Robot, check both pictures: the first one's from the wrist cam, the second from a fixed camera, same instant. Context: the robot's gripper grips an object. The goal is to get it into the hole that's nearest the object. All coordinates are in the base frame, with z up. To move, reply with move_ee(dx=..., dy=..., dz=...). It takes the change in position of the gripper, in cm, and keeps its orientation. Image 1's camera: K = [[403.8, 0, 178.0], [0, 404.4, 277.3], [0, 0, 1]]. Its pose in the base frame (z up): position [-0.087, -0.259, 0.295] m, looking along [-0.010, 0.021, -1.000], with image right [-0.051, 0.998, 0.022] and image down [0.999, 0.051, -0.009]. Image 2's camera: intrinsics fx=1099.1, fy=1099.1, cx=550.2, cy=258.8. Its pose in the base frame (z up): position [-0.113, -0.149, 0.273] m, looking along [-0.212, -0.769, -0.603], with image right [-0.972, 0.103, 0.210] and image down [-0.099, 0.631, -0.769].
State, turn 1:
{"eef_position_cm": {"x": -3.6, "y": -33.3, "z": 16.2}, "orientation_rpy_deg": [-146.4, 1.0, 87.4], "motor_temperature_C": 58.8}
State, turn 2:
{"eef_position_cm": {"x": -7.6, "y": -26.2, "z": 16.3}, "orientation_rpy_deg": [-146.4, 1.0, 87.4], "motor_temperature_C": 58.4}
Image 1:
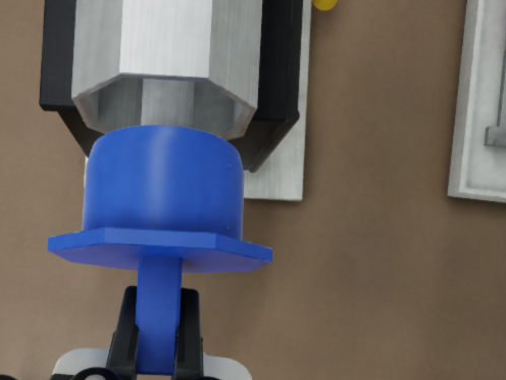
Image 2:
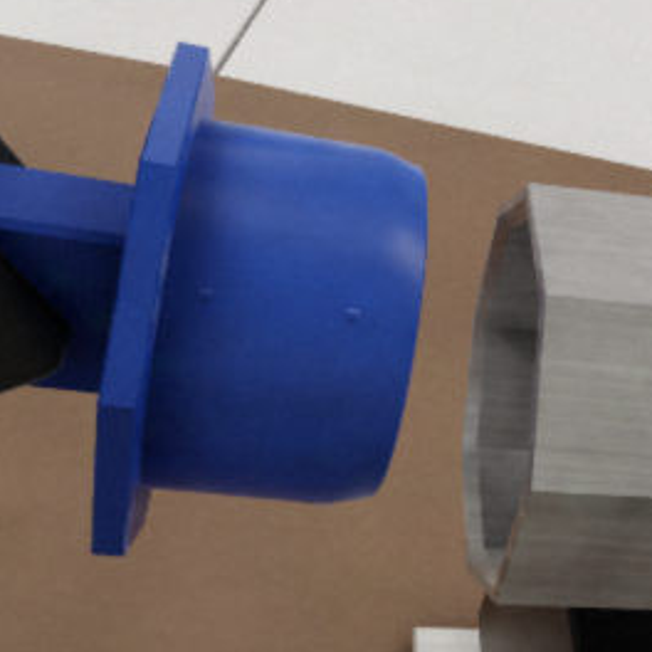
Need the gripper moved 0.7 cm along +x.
move_ee(dx=0.7, dy=0.0, dz=0.0)

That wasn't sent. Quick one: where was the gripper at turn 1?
{"x": -3.6, "y": -33.3, "z": 16.2}
